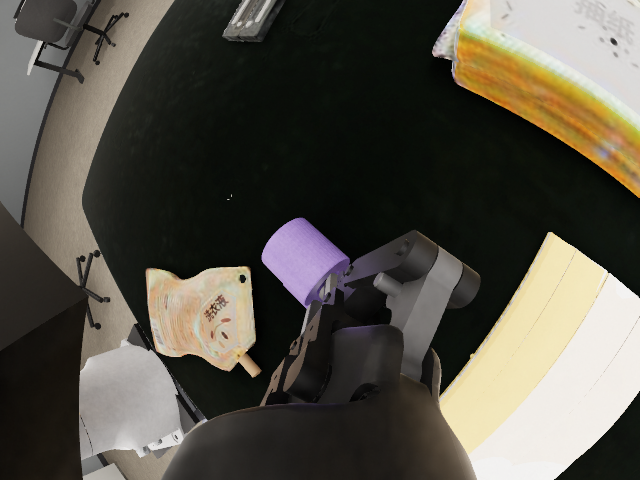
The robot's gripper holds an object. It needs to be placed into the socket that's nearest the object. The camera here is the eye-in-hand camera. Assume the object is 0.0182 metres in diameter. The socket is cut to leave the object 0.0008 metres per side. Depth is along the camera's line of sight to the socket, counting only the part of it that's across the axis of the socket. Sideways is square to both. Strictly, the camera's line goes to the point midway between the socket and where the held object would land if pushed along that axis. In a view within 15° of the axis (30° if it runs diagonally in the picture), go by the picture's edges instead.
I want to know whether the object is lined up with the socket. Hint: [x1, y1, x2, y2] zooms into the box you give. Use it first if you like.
[290, 240, 390, 340]
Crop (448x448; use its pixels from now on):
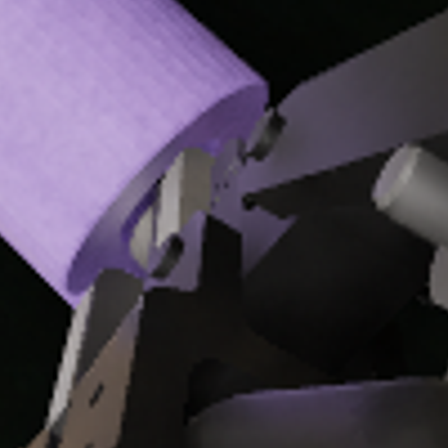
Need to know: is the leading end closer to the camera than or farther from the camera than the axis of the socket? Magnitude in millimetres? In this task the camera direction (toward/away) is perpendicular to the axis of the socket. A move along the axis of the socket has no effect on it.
Unclear from this view: probably between 7 mm closer and 6 mm farther. I'd look again from closer, or from another side.
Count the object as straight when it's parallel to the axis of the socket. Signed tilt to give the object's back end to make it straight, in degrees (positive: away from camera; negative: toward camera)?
+14°
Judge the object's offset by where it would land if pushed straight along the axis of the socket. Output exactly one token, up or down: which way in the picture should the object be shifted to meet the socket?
up
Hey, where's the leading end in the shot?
[169, 218]
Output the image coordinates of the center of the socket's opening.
[169, 191]
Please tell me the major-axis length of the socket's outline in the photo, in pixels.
138
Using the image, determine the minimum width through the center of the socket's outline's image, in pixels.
31
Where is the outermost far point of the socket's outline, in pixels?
[180, 202]
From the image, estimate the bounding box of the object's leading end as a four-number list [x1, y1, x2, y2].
[127, 176, 210, 258]
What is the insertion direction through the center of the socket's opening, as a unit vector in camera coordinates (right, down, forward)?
[-0.70, -0.63, 0.34]
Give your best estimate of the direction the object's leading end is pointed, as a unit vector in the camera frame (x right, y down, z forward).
[-0.62, -0.56, 0.55]
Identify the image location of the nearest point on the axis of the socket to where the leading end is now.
[184, 206]
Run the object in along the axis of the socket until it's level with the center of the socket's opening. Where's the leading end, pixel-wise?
[154, 203]
